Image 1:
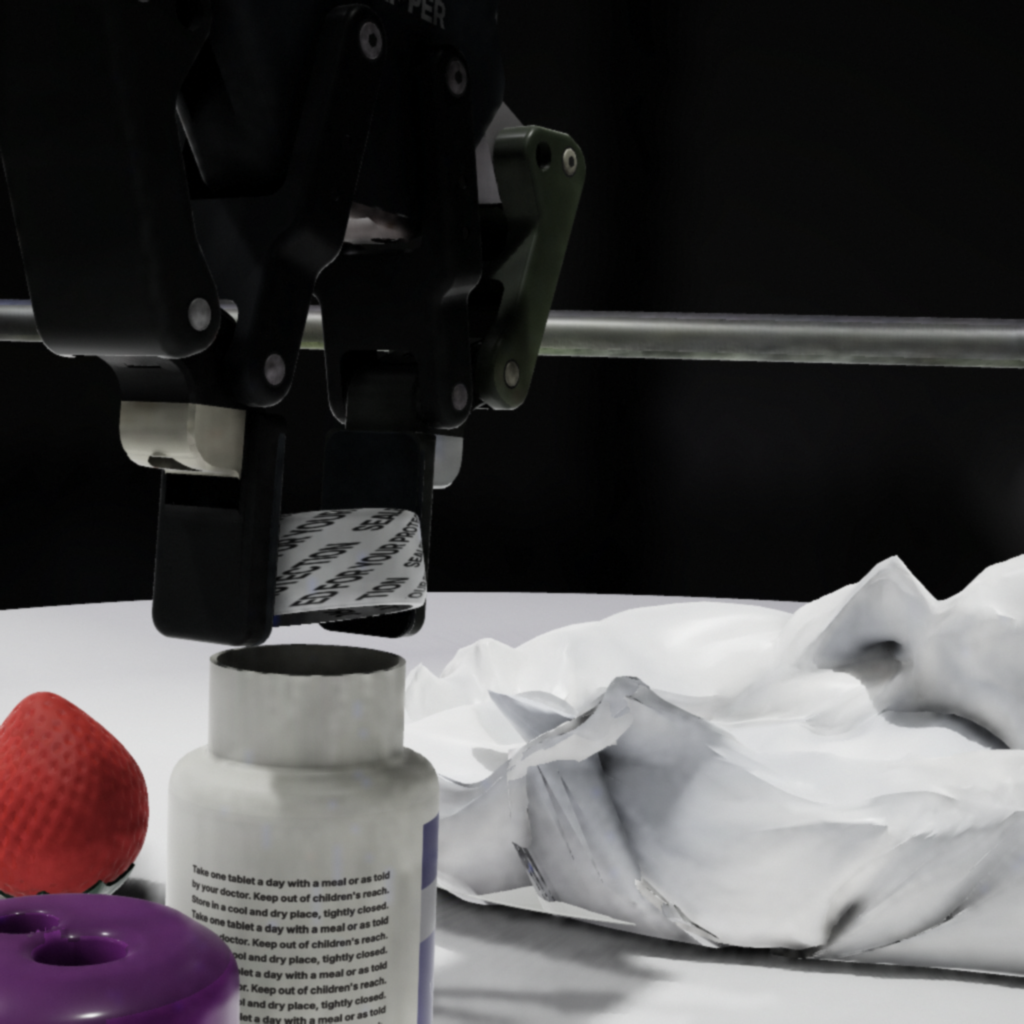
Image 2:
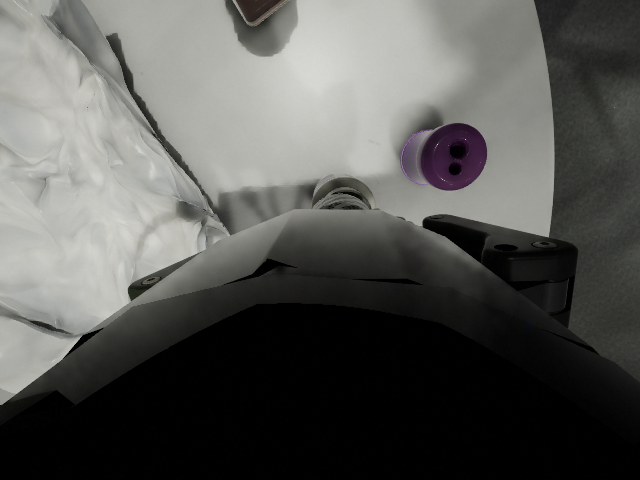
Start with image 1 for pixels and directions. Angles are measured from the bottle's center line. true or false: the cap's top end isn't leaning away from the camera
false

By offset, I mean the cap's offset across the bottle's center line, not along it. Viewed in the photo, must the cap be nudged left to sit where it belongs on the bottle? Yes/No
Yes

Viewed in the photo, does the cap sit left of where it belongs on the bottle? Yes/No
No

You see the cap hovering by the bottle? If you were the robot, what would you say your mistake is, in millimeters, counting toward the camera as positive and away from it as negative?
-5.2 mm

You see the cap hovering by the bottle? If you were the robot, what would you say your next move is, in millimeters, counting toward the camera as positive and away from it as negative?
+5.2 mm

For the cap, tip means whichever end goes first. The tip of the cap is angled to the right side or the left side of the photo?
It is angled to the right side.

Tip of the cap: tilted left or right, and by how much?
Right by 7.2°
